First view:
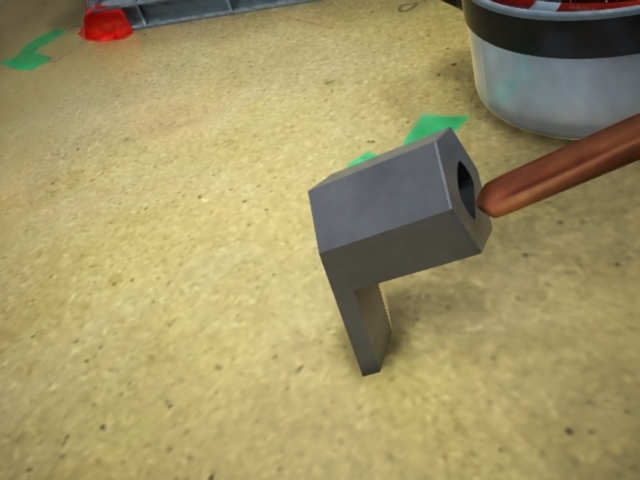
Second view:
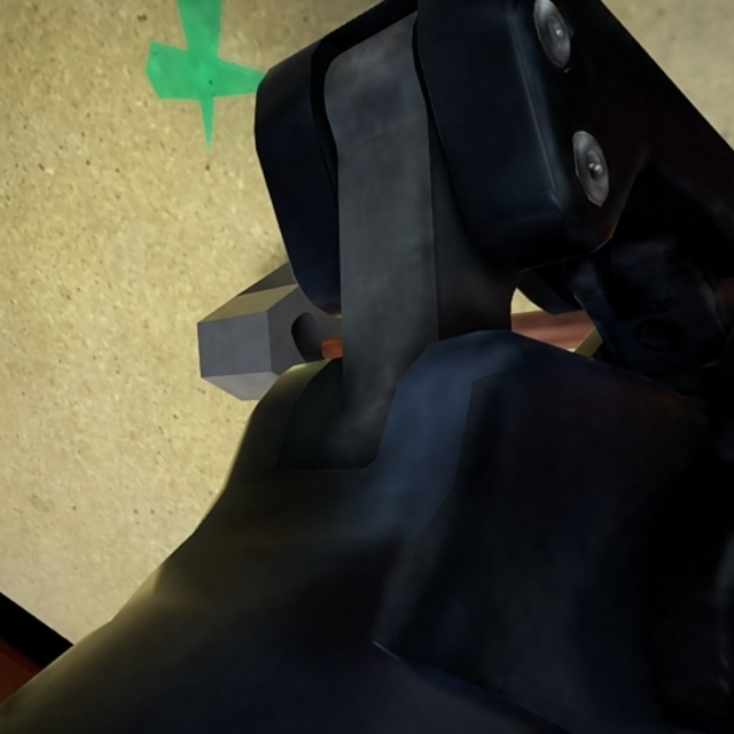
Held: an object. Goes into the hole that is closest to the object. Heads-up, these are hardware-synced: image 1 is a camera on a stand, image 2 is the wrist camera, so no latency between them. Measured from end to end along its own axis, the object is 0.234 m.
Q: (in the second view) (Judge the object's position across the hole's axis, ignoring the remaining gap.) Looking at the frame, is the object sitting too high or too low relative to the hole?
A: Too low
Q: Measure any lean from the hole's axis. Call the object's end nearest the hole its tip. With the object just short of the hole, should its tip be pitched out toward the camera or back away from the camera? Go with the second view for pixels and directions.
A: Out toward the camera
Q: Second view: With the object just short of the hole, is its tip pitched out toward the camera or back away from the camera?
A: Back away from the camera
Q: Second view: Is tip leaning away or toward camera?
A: away
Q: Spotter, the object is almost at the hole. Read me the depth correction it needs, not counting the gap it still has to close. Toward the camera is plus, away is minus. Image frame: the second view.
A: +4.3 mm
